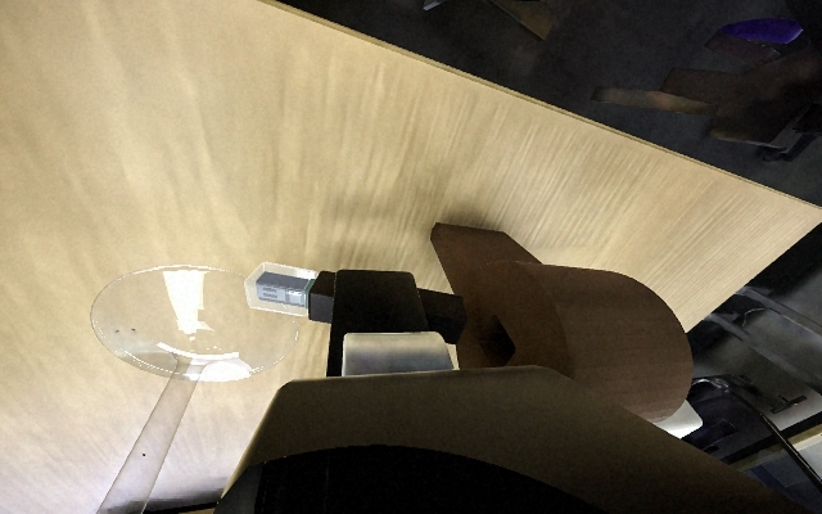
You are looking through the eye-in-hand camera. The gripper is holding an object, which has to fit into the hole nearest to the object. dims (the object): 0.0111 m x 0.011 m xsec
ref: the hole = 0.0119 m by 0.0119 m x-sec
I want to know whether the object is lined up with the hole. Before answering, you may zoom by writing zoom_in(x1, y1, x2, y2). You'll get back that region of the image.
zoom_in(390, 220, 540, 370)
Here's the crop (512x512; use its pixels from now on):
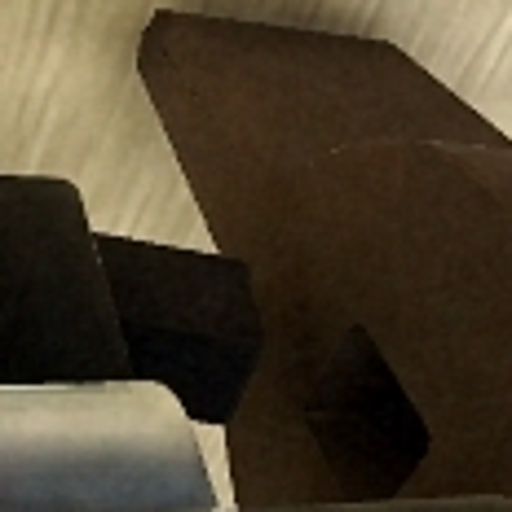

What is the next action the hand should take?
Tilt the object's tail end 9 deg down in the image and 12 deg toward the camera, pivoting on its leading end. Shift the object 7 mm down in the image and 9 mm toward the camera. Then push it straight in.
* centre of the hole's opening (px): (361, 423)
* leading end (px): (241, 342)
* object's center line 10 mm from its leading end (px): (131, 323)
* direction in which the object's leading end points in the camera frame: [0.98, 0.19, 0.07]
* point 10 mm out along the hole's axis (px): (250, 426)
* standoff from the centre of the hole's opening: 5 mm
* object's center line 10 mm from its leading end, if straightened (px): (137, 341)
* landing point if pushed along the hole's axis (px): (292, 343)
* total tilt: 15 deg
